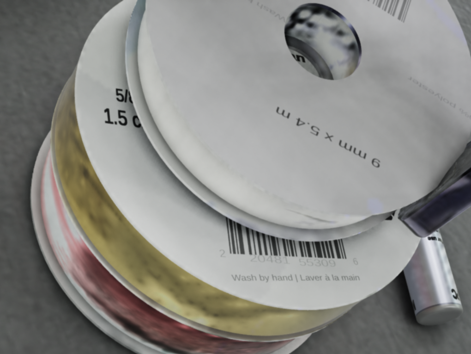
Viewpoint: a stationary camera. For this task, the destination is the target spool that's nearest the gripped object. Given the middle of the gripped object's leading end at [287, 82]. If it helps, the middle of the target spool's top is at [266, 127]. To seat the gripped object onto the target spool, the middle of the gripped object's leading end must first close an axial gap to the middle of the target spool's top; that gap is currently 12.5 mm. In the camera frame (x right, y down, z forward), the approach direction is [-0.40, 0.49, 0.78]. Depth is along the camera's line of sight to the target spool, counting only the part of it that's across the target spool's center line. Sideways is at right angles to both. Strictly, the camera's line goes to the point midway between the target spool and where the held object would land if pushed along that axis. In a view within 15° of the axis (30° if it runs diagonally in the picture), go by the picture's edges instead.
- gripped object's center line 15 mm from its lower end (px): [316, 50]
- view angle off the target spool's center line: 46.9°
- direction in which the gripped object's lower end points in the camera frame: [-0.36, 0.33, 0.87]
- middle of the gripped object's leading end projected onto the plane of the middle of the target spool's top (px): [264, 112]
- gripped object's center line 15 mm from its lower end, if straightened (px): [318, 41]
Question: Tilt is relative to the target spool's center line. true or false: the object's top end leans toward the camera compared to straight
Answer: true
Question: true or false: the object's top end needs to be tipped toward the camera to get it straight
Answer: false
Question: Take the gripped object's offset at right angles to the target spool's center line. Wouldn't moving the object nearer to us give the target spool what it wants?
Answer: Yes
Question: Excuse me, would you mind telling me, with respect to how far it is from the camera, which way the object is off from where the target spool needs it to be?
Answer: Too far from the camera
